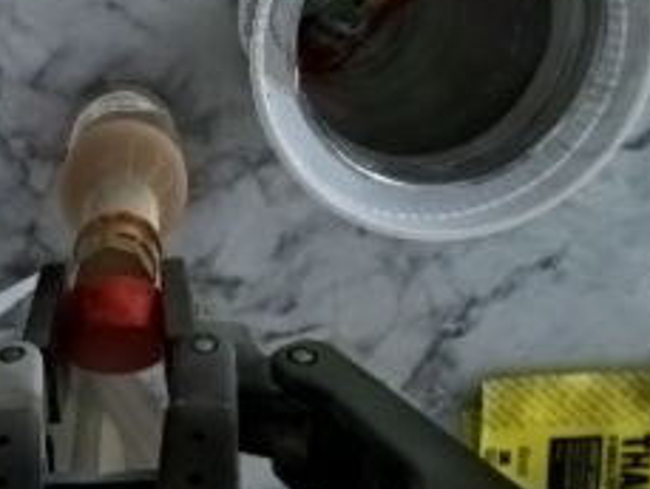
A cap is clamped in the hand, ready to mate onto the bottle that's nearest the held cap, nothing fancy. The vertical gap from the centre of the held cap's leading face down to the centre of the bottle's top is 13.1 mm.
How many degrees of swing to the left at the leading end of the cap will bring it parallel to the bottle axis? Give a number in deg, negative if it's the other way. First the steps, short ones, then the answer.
Leading end at (113, 303)
10 mm back along its center line: (112, 340)
If it were straight, that would be at (112, 323)
The difference has a component of 1.8 px to the right
At about 4.26 px/mm, that's 1.8 / 4.26 = 0.4 mm
Its back end leans asin(0.4 / 10) = 2° that way, so its leading end points to the left
Answer: -2

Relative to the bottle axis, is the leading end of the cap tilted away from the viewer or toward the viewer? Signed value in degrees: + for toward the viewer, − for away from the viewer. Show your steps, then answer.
Leading end at (113, 303)
10 mm back along its center line: (112, 340)
If it were straight, that would be at (112, 323)
The difference has a component of 20.0 px away from the viewer
At about 3.88 px/mm, that's 20.0 / 3.88 = 5.2 mm
Its back end leans asin(5.2 / 10) = 31° that way, so its leading end points toward the viewer
Answer: 31

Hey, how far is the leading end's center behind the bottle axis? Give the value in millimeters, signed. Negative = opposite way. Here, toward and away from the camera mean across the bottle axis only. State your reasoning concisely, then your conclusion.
Leading end at (113, 303), bottle at (112, 283)
Gap along the axis ≈ 13.1 mm
Pushed straight on, it lands at (115, 280)
Its miss has a component of 3.7 px toward the viewer
Scale that way ≈ 3.51 px/mm
Offset = 3.7 / 3.51 = 1.1 mm
Answer: -1.1

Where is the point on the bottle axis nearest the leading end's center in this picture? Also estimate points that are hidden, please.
(111, 307)

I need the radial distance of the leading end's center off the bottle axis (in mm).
1.2 mm
